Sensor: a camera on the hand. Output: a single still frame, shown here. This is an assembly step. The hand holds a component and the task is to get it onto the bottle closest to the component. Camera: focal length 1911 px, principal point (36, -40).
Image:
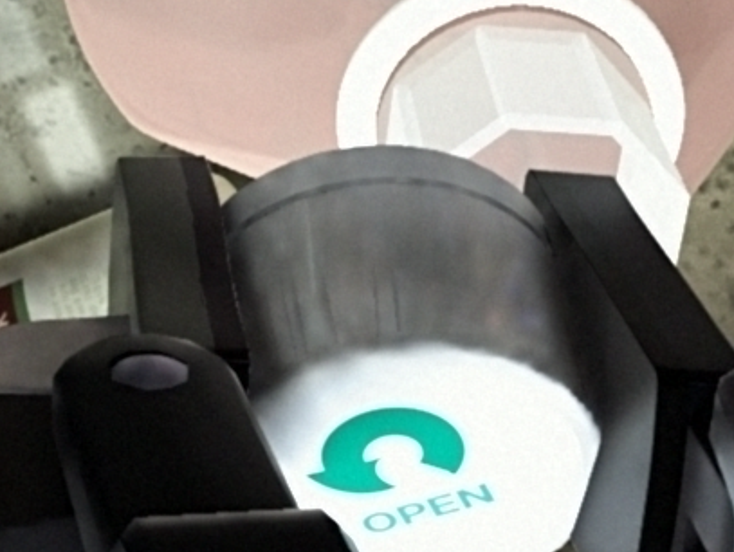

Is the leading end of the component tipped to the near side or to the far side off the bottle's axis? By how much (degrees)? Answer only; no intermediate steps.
12° to the near side
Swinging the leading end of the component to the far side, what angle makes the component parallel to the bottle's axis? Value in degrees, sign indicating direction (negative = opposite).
12
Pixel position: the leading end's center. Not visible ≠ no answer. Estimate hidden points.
(369, 282)
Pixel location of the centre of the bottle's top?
(543, 237)
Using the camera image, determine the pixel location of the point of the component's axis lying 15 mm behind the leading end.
(391, 421)
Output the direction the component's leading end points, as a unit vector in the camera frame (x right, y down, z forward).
[0.03, -0.59, 0.81]
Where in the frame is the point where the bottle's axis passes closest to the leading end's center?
(557, 279)
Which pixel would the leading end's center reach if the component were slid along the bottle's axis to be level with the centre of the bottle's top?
(362, 240)
